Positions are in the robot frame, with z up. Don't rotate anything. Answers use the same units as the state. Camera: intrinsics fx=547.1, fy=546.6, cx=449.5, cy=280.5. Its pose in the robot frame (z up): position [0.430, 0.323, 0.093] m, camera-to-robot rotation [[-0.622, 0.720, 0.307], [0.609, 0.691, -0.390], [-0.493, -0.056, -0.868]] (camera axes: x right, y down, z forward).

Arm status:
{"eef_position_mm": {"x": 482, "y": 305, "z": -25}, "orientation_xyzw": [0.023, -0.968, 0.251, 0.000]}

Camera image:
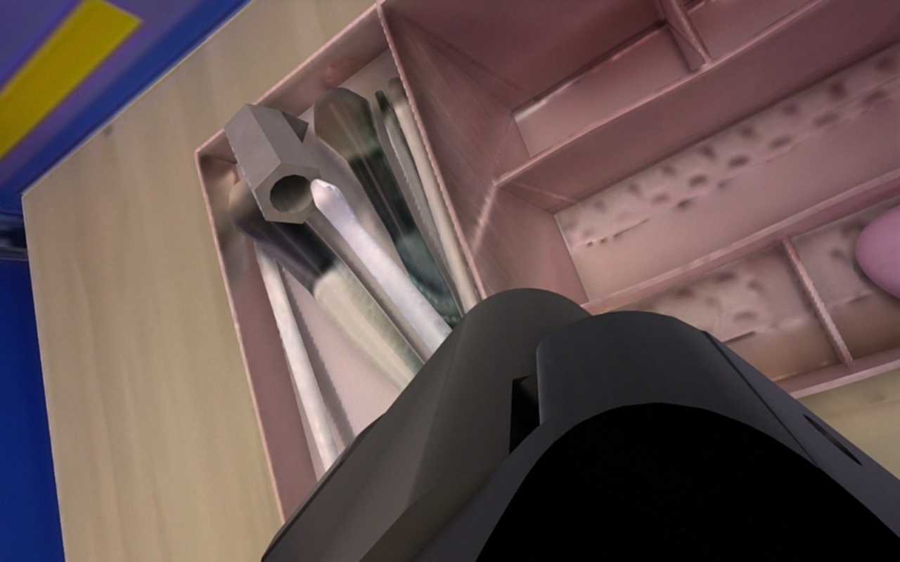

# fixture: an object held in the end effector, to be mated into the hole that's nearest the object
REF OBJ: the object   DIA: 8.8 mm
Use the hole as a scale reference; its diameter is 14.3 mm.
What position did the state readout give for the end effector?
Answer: {"x": 482, "y": 305, "z": -25}
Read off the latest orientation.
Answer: [0.023, -0.968, 0.251, 0.000]
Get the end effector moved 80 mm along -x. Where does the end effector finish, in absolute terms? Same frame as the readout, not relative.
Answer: {"x": 402, "y": 305, "z": -25}
